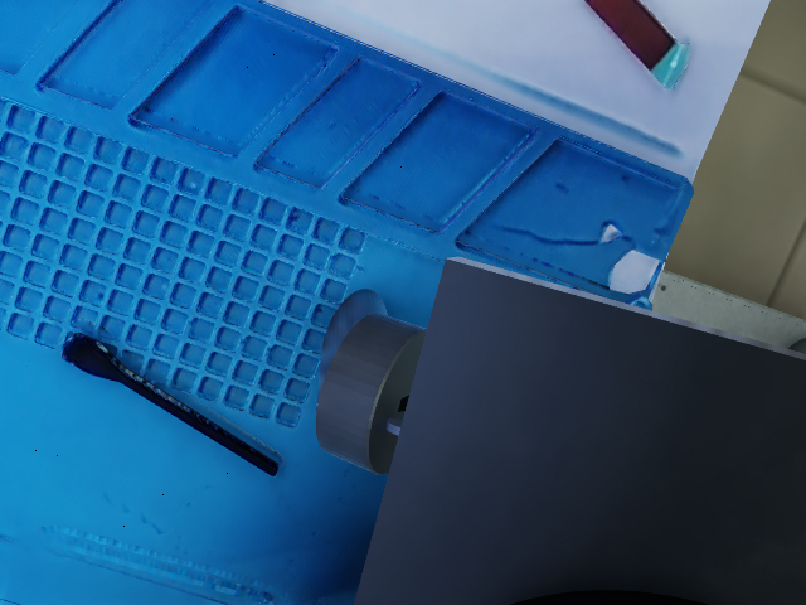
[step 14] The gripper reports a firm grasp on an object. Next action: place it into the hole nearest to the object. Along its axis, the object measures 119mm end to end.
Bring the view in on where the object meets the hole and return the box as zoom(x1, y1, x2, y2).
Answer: zoom(330, 380, 460, 510)
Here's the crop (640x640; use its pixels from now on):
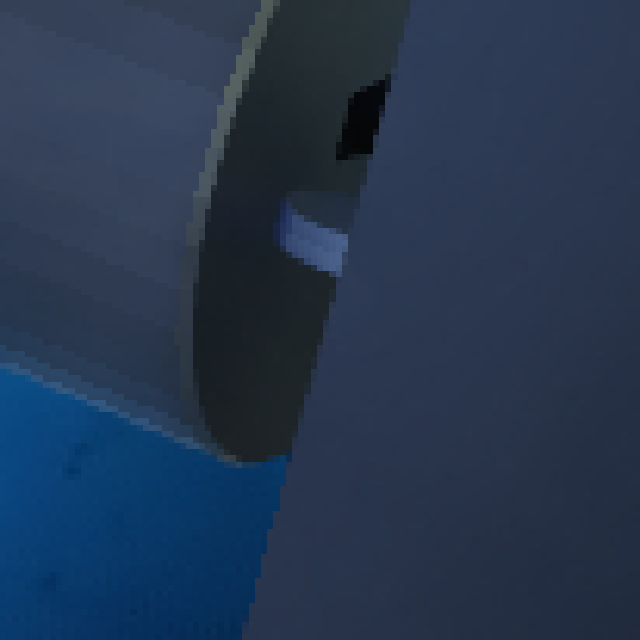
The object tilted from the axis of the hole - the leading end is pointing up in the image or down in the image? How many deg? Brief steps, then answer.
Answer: Leading end at (290, 212)
10 mm back along its center line: (478, 283)
If it were straight, that would be at (476, 285)
The difference has a component of 2.4 px up in the image
At about 21.42 px/mm, that's 2.4 / 21.42 = 0.1 mm
Its tail end leans asin(0.1 / 10) = 1° that way, so its leading end points down in the image
=> Down, 1°
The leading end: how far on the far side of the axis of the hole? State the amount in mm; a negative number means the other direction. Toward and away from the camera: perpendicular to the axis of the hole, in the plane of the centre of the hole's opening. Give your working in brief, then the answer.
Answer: Leading end at (290, 212), hole at (380, 114)
Gap along the axis ≈ 0.4 mm
Pushed straight in, it lands at (282, 209)
Its miss has a component of 57.3 px toward the camera
Scale that way ≈ 7.15 px/mm
Offset = 57.3 / 7.15 = 8.0 mm
=> -8.0
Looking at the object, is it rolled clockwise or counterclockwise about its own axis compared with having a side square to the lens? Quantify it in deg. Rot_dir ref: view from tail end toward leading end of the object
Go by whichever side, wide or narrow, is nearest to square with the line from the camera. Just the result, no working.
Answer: Counterclockwise, 18°
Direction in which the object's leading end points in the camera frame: [-0.89, -0.28, 0.37]
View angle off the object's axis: 70°
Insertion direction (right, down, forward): [-0.88, -0.29, 0.39]
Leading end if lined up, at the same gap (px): (388, 117)
